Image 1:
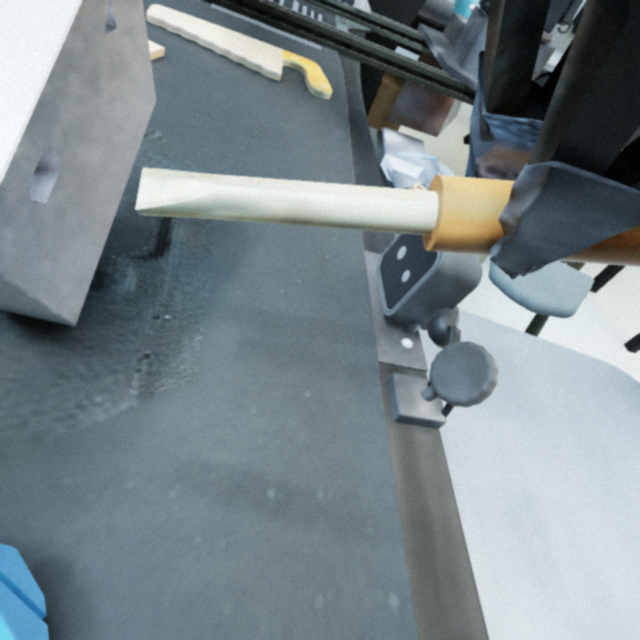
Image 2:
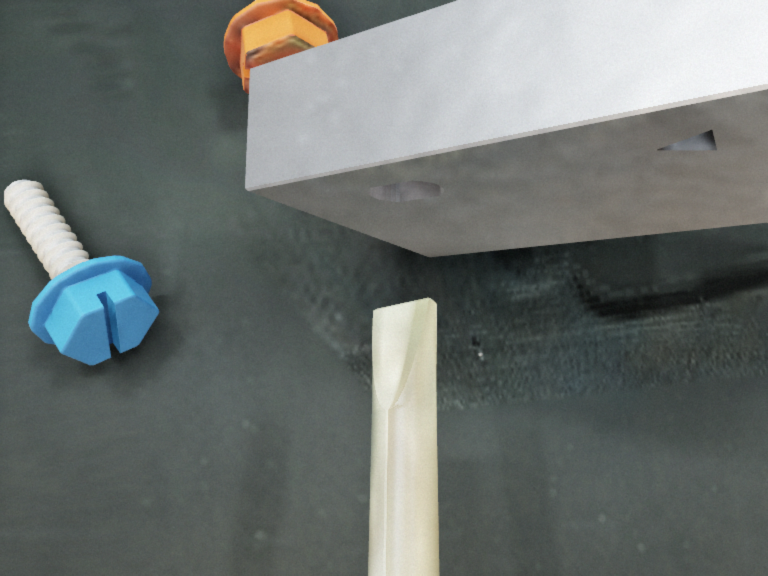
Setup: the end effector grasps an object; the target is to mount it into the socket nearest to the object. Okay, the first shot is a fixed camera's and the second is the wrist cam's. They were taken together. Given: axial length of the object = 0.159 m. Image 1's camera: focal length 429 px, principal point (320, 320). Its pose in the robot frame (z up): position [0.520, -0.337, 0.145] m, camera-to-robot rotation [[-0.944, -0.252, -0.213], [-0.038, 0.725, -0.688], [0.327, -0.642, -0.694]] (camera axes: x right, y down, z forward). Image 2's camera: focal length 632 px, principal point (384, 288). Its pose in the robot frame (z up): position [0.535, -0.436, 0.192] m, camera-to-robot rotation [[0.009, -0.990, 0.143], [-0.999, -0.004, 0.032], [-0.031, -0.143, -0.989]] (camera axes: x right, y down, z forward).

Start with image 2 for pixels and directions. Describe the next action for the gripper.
Tilt the object's tail end 15 deg to the far side, pivoting on its leading end. Move the object 5 mm to the far side. Then push it straight in.
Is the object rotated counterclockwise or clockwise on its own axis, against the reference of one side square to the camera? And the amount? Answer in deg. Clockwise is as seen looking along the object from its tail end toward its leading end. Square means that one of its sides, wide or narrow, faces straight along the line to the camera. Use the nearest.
Counterclockwise, 30 deg
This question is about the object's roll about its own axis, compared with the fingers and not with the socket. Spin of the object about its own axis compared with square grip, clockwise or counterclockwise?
Counterclockwise
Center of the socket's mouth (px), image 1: (45, 177)
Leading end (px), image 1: (140, 191)
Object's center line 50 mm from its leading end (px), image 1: (332, 206)
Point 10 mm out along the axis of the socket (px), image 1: (86, 189)
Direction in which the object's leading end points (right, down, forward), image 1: [-1.00, -0.07, -0.02]
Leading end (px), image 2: (404, 305)
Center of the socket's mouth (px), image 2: (405, 191)
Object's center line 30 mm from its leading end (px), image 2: (403, 469)
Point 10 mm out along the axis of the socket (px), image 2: (405, 240)
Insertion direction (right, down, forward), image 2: [0.01, -0.99, 0.14]
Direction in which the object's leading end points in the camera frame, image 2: [0.02, -0.92, 0.40]
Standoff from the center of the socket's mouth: 23 mm
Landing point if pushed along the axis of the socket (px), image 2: (405, 184)
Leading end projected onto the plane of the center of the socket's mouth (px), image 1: (42, 161)
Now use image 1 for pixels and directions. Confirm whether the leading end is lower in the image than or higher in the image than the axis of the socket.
Higher
